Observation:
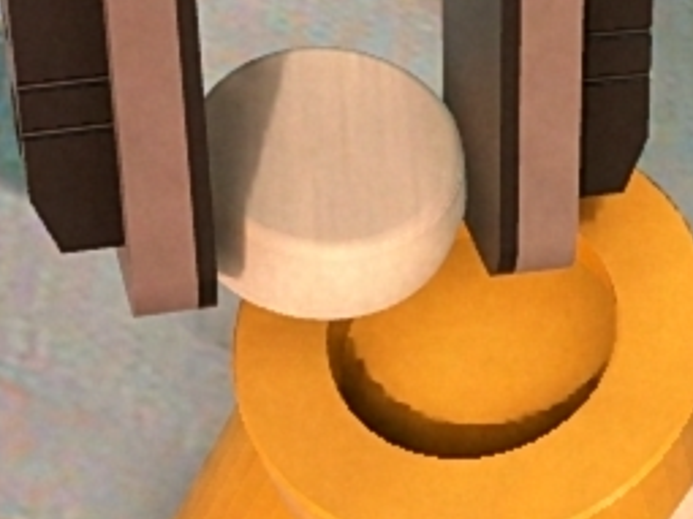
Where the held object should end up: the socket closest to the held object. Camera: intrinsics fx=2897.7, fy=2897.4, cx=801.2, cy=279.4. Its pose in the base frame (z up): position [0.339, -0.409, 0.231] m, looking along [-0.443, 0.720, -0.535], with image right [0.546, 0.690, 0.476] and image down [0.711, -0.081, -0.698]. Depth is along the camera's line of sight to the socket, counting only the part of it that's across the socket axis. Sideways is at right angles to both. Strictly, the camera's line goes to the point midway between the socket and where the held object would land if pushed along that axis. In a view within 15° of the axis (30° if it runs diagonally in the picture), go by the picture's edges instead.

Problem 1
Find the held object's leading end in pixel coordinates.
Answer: (321, 217)

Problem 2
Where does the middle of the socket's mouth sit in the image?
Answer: (472, 326)

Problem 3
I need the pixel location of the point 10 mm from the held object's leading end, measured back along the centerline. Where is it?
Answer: (327, 144)

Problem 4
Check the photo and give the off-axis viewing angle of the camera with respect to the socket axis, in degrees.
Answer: 30°

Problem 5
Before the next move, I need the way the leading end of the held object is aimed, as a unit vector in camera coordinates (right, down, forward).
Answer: [-0.18, 0.60, 0.78]

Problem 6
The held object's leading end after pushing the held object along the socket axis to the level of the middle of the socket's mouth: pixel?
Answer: (334, 249)

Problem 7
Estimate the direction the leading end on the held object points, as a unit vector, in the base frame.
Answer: [-0.02, 0.39, -0.92]

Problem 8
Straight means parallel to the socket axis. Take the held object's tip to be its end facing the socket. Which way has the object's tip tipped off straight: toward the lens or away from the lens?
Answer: Toward the lens, by 2°.

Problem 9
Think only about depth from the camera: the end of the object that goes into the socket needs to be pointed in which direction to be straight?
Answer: Away from the camera

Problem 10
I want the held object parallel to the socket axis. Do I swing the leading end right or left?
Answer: Right

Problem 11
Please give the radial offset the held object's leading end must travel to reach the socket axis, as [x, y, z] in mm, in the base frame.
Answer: [13.9, 4.8, 3.9]

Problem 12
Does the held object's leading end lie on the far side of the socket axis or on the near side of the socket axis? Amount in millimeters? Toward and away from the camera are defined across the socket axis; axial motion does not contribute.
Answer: Far side, 12.4 mm

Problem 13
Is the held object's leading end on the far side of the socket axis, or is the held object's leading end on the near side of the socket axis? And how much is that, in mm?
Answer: Far side, 12.4 mm

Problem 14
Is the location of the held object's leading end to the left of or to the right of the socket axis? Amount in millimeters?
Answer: Left, 8.7 mm

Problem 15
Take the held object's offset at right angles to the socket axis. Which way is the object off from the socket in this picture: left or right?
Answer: left
